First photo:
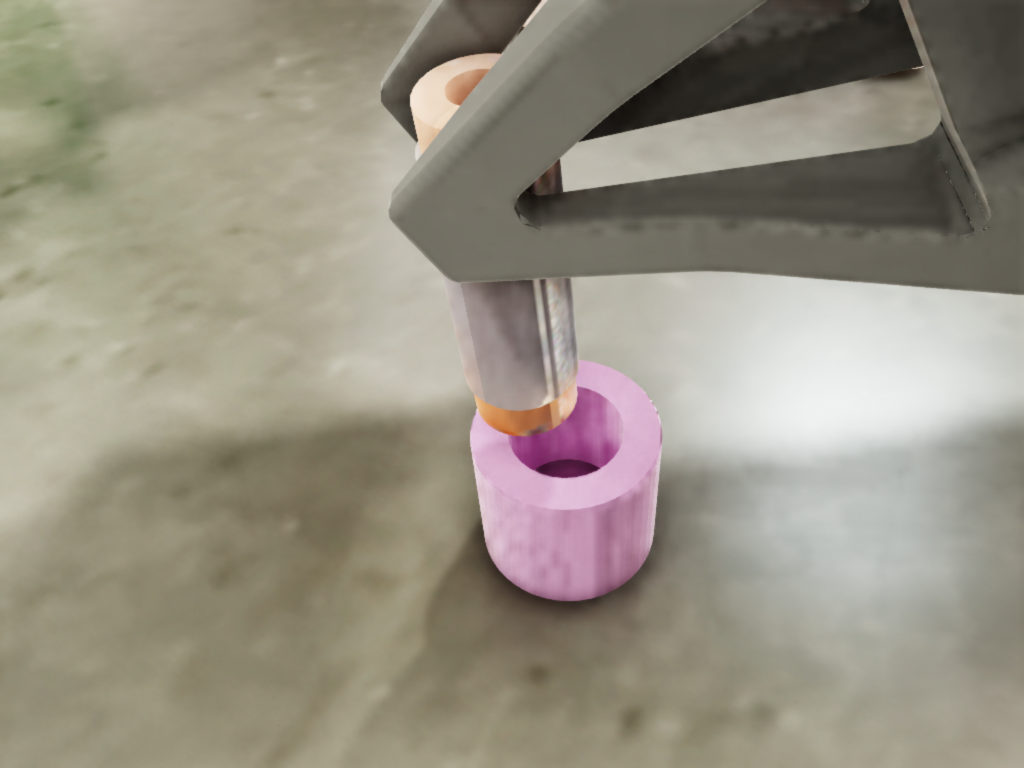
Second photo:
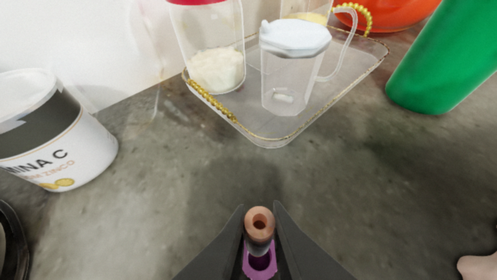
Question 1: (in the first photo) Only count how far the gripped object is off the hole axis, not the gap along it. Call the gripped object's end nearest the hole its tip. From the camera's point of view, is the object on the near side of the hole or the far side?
The near side.
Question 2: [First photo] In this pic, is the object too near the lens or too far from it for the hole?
Too near
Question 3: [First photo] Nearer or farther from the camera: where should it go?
farther
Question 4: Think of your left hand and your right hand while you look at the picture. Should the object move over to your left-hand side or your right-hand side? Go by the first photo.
It should move over to the right-hand side.
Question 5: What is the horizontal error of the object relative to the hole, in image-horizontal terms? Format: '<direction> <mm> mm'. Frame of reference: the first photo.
left 6.1 mm
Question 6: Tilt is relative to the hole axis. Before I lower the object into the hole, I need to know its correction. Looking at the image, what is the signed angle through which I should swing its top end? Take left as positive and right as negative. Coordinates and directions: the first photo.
-3°
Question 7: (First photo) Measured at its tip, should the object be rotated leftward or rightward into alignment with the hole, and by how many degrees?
Leftward, 3°
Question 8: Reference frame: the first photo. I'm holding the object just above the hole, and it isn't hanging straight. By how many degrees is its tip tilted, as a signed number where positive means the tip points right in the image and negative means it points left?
3°
